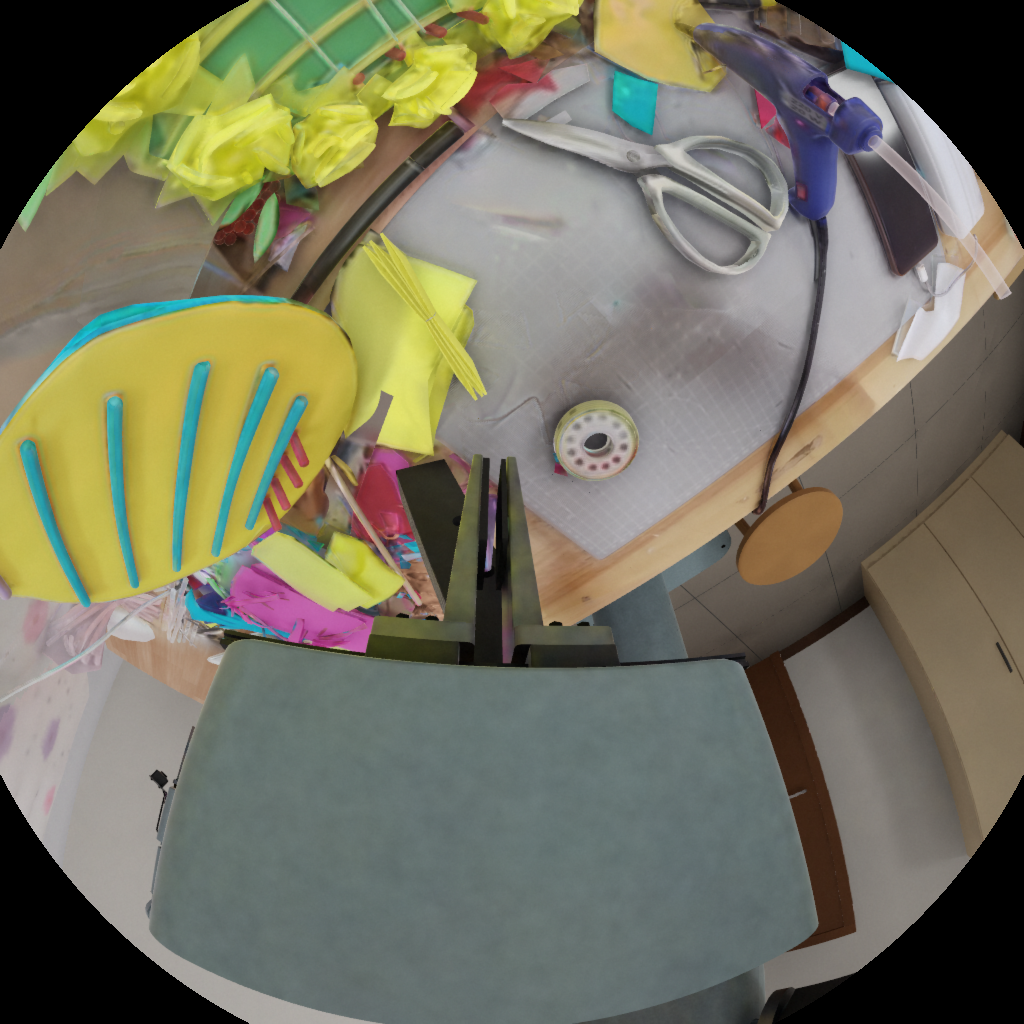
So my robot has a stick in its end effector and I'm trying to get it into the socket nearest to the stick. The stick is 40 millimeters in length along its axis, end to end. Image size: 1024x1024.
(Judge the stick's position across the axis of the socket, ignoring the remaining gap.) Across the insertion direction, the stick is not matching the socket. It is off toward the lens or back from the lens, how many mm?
Toward the lens, 1.5 mm.
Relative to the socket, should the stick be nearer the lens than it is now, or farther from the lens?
Farther
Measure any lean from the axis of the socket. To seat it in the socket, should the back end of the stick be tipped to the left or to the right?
left
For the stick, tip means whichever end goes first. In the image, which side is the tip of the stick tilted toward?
Left
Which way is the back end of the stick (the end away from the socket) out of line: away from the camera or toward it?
Away from the camera
